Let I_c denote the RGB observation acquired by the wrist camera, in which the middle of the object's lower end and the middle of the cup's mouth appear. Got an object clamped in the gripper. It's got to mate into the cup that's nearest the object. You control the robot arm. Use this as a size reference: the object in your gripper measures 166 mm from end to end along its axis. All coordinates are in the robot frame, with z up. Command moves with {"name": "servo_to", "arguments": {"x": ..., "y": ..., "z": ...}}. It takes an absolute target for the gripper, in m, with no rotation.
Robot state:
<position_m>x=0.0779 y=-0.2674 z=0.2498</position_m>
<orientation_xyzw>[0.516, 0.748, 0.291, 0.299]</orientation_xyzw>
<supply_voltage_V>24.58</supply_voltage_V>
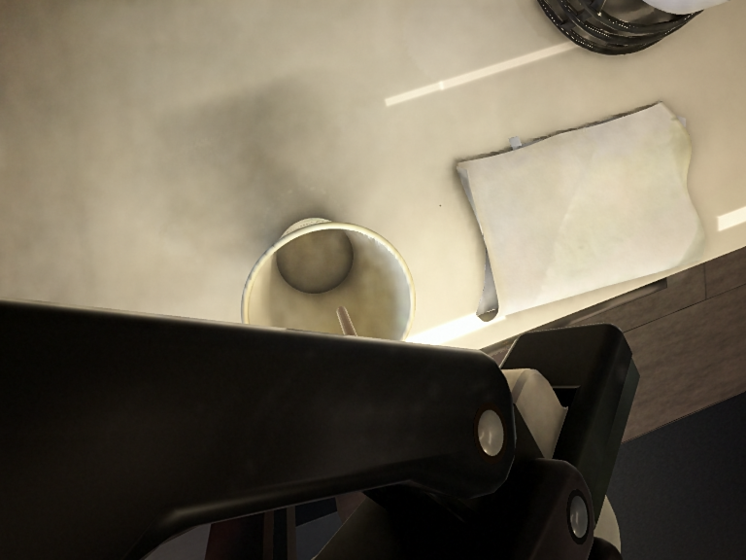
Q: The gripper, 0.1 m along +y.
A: {"name": "servo_to", "arguments": {"x": 0.0779, "y": -0.1674, "z": 0.2498}}
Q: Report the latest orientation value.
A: [0.516, 0.748, 0.291, 0.299]
